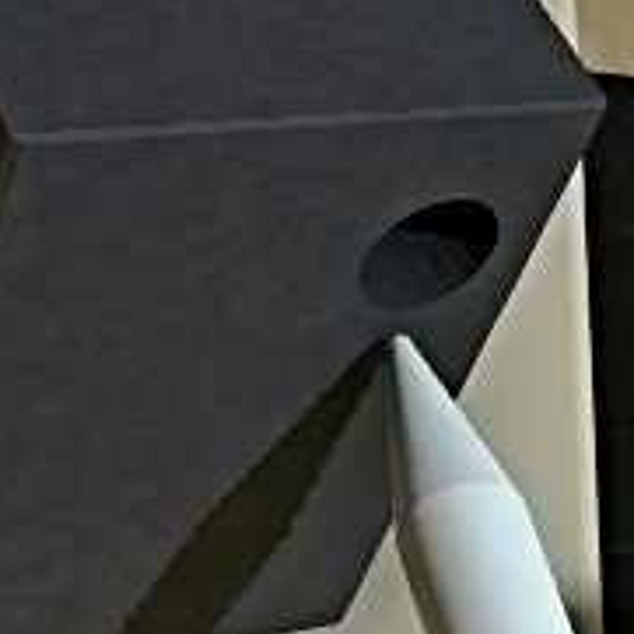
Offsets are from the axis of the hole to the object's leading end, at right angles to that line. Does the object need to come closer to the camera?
Yes.
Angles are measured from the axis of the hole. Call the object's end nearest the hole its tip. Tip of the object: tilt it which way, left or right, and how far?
8° to the left
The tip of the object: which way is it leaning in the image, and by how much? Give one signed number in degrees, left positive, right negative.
-8°
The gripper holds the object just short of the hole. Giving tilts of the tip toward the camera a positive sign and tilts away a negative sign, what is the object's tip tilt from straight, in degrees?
-9°
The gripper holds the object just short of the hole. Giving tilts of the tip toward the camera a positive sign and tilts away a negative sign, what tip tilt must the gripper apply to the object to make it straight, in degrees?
+9°
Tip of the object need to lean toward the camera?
Yes
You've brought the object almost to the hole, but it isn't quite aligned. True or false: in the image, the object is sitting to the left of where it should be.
True
